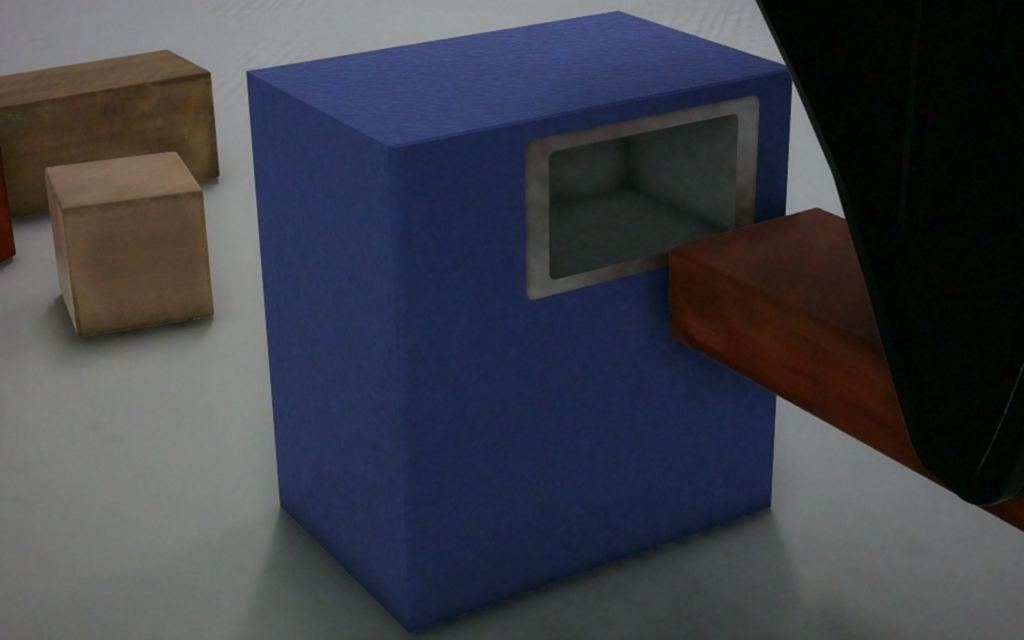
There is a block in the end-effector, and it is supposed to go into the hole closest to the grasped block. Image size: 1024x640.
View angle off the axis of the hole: 40°
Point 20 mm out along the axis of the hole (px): [730, 234]
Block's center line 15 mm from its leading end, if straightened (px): [808, 301]
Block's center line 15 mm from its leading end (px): [808, 301]
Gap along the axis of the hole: 6 mm
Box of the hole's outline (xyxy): [548, 112, 738, 281]
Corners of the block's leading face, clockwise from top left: [666, 246], [817, 204], [813, 291], [666, 336]
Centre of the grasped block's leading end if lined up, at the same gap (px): [668, 206]
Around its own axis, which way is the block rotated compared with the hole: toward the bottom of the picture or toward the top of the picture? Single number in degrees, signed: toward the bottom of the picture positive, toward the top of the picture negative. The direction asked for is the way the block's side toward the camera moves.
1
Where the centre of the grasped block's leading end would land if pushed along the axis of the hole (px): [719, 258]
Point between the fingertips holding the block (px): [1022, 390]
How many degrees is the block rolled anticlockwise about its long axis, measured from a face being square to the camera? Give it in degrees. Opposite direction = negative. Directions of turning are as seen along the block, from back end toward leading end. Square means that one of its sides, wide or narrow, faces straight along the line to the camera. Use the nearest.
33
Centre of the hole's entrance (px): [645, 195]
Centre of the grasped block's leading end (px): [742, 269]
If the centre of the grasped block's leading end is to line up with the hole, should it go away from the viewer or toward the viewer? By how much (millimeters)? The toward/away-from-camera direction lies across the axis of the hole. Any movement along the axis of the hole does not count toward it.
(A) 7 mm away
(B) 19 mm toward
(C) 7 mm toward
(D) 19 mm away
B
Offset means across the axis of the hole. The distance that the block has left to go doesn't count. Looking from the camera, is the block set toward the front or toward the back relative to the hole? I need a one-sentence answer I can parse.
It is set toward the back.
